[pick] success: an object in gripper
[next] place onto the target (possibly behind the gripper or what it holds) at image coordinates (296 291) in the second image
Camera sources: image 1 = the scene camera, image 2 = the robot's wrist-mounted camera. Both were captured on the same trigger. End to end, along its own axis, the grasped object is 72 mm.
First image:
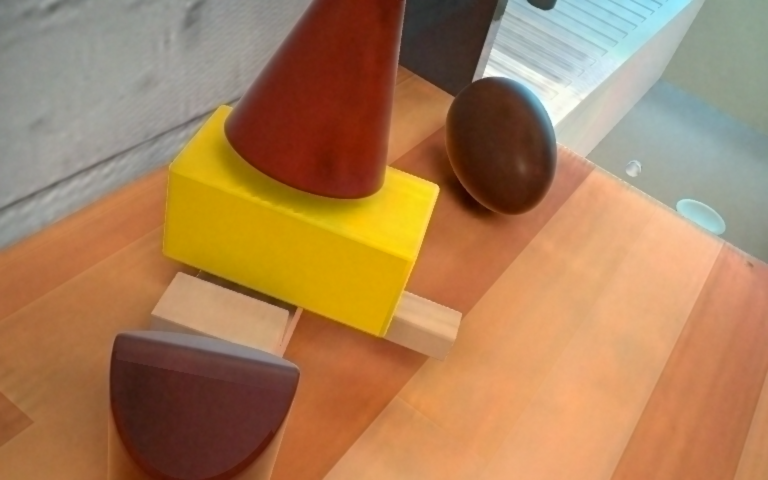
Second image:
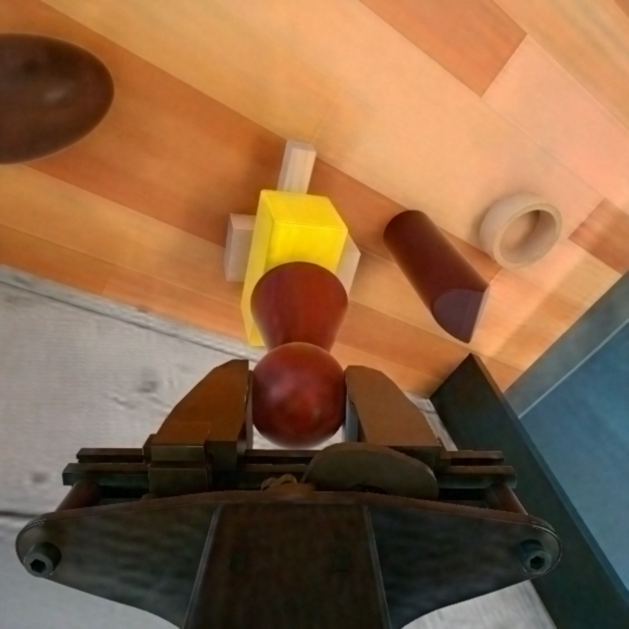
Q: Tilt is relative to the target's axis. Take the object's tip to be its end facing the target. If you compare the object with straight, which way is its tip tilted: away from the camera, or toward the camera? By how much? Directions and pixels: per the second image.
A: Away from the camera, 11 degrees

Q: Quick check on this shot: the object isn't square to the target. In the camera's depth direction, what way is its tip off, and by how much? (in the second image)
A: Away from the camera, 11°

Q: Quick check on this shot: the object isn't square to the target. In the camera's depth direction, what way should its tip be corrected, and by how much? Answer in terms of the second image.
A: Toward the camera, 11°

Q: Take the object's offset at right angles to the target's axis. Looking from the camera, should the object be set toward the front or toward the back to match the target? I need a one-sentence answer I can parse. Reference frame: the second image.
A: It should be set toward the front.

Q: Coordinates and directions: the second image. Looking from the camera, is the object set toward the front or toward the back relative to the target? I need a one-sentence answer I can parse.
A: It is set toward the back.

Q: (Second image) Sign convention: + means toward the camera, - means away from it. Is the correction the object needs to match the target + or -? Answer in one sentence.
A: The correction is +.

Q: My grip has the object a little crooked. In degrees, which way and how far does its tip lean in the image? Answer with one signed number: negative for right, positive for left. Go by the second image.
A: -10°
